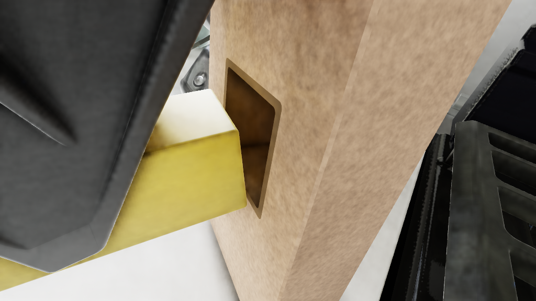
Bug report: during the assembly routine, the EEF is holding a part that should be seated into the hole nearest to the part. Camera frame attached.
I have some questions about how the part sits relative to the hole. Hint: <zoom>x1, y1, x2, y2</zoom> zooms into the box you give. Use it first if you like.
<zoom>60, 0, 310, 250</zoom>
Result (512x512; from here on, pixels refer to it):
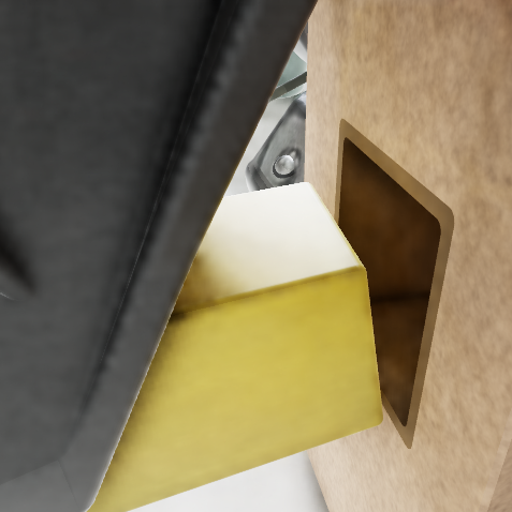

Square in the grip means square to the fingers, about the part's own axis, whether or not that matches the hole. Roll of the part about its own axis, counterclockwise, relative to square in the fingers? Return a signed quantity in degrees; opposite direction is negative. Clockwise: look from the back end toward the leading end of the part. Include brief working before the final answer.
Across its leading end, its midline runs from (335, 216) to (357, 365)
Square in the fingers, that would run from (335, 216) to (357, 365)
So it's rolled about 0°
Final answer: 0

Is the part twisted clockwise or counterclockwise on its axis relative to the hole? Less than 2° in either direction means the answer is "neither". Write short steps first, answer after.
Across its leading end, its midline runs from (335, 216) to (357, 365)
Matched to the hole, that would run from (335, 216) to (357, 365)
So it's rolled about 0°
Final answer: neither

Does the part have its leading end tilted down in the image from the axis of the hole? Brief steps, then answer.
Leading end at (347, 298)
20 mm back along its center line: (205, 335)
If it were straight, that would be at (200, 316)
The difference has a component of 20.0 px down in the image
At about 7.53 px/mm, that's 20.0 / 7.53 = 2.7 mm
Its back end leans asin(2.7 / 20) = 8° that way, so its leading end points up in the image
Final answer: no

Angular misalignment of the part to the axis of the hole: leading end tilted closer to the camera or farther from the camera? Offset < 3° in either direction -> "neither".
closer

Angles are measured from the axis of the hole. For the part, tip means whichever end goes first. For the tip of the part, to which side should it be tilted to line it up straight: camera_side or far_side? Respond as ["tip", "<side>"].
["tip", "far_side"]

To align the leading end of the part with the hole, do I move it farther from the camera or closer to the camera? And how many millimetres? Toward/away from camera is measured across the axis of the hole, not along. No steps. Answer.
3.6 mm closer

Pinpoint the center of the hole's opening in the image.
(373, 276)

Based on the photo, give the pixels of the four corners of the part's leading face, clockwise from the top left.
(311, 178), (368, 267), (386, 426), (334, 317)

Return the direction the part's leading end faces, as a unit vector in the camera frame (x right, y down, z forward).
[0.92, -0.26, 0.30]

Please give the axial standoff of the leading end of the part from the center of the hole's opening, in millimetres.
3.0

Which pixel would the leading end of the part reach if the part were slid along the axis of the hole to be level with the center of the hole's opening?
(367, 296)
